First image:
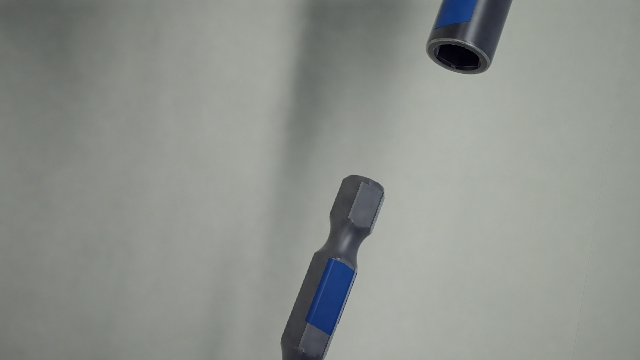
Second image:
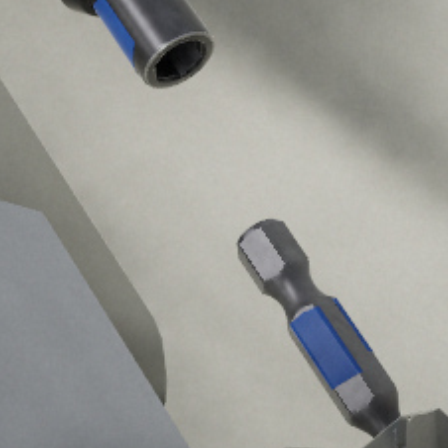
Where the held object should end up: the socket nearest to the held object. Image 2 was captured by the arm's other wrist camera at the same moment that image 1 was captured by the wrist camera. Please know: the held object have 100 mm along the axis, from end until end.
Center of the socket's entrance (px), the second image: (180, 61)
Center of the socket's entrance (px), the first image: (457, 57)
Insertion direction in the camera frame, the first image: [0.35, -0.91, 0.24]
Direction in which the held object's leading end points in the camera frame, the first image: [0.36, -0.91, 0.22]
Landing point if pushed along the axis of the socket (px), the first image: (415, 48)
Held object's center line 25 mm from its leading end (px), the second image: (369, 401)
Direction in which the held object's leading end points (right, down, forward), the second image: [-0.53, -0.73, 0.43]
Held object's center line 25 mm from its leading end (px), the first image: (304, 345)
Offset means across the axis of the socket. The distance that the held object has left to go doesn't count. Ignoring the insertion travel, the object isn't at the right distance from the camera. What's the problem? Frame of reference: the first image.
It's too far from the camera.
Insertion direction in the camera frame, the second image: [-0.53, -0.72, 0.45]
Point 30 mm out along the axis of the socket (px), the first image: (392, 240)
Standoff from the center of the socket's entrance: 22.7 mm
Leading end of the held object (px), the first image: (366, 181)
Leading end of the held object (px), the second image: (256, 232)
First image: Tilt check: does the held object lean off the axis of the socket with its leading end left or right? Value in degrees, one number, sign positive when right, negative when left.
1
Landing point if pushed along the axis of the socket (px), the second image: (164, 96)
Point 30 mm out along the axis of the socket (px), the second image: (307, 246)
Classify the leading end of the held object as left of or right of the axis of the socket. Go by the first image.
Left
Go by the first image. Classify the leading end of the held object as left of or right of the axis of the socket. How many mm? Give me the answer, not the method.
Left, 6.4 mm
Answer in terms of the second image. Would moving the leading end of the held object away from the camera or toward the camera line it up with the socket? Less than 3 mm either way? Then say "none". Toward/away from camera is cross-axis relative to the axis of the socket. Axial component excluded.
Toward
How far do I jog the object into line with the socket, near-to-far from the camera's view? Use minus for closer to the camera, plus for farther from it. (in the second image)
-5.1 mm
